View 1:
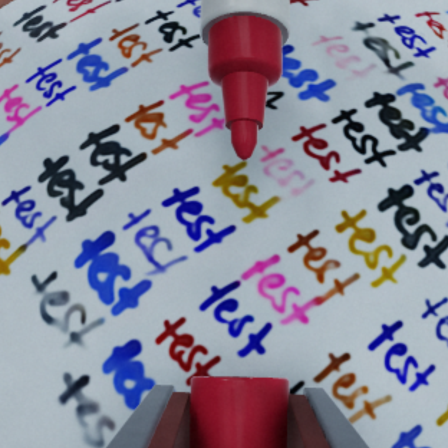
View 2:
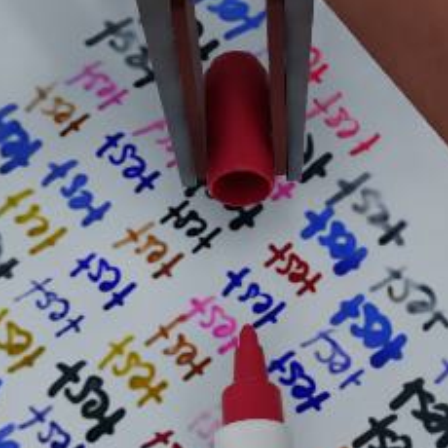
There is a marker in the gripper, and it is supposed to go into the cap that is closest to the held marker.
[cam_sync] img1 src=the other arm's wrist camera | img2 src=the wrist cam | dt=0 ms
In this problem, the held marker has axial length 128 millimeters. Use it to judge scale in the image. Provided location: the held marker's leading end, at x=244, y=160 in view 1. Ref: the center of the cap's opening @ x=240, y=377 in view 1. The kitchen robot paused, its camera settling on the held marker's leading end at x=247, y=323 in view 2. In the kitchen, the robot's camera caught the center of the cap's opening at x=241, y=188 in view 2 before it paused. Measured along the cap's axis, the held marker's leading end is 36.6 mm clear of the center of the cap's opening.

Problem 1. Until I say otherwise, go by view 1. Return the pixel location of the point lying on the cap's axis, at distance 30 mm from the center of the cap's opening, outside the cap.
x=243, y=204

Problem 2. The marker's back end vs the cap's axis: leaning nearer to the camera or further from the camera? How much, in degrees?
8 deg nearer

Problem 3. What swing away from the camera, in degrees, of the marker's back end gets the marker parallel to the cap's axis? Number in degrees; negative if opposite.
8

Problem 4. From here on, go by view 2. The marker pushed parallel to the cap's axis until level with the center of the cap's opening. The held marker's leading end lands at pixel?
x=240, y=177

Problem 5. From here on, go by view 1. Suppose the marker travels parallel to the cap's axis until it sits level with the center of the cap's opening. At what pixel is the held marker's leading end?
x=239, y=377

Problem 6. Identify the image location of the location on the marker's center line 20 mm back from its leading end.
x=244, y=63

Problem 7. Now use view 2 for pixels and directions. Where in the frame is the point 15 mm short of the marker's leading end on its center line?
x=250, y=383

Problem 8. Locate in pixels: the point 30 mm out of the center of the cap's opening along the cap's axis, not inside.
x=246, y=304

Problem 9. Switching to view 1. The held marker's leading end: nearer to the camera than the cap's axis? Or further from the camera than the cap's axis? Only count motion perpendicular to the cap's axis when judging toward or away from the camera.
Nearer

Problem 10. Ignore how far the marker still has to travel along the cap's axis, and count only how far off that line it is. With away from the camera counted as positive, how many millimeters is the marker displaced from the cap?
-4.2 mm
